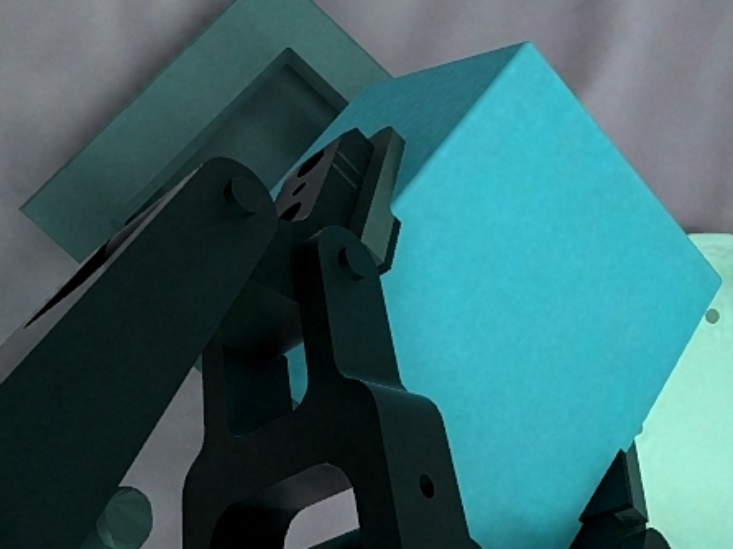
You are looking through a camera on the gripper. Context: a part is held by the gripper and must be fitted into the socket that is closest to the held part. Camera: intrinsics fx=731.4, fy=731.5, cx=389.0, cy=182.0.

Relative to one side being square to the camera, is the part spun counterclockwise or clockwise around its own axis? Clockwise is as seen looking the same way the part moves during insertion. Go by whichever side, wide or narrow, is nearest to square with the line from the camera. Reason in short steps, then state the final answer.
Across its leading end, its midline runs from (281, 388) to (450, 174)
Square to the camera, that would run from (333, 412) to (405, 144)
So it's rolled about 26° clockwise
Answer: Clockwise
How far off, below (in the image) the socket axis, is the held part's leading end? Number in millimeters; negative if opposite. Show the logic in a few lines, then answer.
Leading end at (370, 275), socket at (291, 215)
Gap along the axis ≈ 24.7 mm
Pushed straight in, it lands at (359, 271)
Its miss has a component of 56.7 px toward the bottom of the picture
Scale that way ≈ 3.44 px/mm
Offset = 56.7 / 3.44 = 16.5 mm
Answer: 16.5
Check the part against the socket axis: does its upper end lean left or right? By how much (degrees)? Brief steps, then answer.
Leading end at (370, 275)
50 mm back along its center line: (477, 304)
If it were straight, that would be at (405, 286)
The difference has a component of 75.2 px right
At about 4.98 px/mm, that's 75.2 / 4.98 = 15.1 mm
Its upper end leans asin(15.1 / 50) = 18° that way, so its leading end points left
Answer: 18° right
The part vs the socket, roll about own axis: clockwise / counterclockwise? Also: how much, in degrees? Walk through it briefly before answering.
Across its leading end, its midline runs from (281, 388) to (450, 174)
Matched to the socket, that would run from (278, 386) to (452, 176)
So it's rolled about 2° counterclockwise
Answer: 2° counterclockwise
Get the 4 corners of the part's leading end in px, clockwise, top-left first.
(364, 81), (526, 256), (376, 466), (172, 299)
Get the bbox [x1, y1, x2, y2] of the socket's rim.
[108, 43, 460, 393]
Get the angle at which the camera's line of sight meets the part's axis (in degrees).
26
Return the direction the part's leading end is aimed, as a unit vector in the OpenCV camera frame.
[-0.45, 0.00, 0.89]
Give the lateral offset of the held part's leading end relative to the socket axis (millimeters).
25.9
